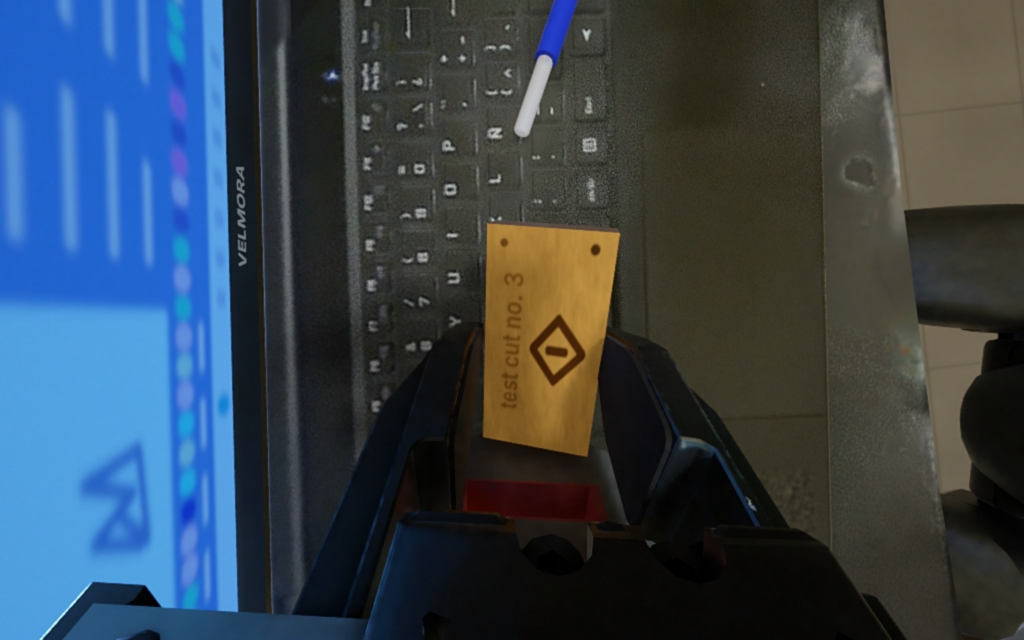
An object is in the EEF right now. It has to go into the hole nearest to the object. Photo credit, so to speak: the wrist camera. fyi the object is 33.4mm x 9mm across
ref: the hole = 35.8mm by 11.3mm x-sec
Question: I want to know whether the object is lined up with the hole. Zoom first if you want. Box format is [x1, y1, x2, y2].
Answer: [180, 100, 670, 590]
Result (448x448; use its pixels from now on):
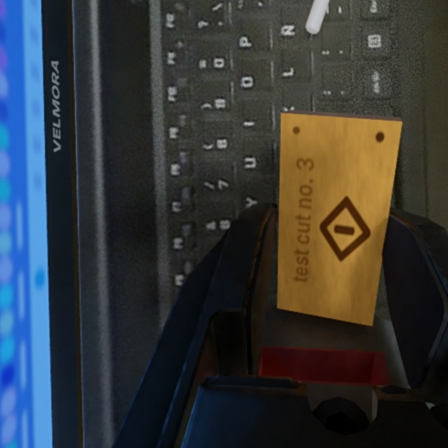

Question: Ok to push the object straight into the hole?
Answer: No. Twist the object 11 degrees counterclockwise, as seen from its tail end. Shift the object 22 mm closer to the camera. Then slide it straight in.

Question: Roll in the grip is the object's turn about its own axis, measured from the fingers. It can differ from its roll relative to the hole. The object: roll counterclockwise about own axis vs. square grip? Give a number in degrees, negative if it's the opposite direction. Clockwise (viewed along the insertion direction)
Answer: -11

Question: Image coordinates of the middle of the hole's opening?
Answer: (319, 365)

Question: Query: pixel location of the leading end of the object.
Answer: (325, 309)

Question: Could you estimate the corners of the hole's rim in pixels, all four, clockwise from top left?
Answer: (262, 347), (375, 353), (382, 384), (257, 377)

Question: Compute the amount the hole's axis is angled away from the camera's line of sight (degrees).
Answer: 43 degrees

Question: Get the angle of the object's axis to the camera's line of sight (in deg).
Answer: 51 degrees

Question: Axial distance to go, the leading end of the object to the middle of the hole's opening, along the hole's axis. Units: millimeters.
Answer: 3 mm

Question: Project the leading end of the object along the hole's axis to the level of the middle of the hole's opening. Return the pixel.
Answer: (324, 316)

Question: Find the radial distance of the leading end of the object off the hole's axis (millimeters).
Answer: 22 mm
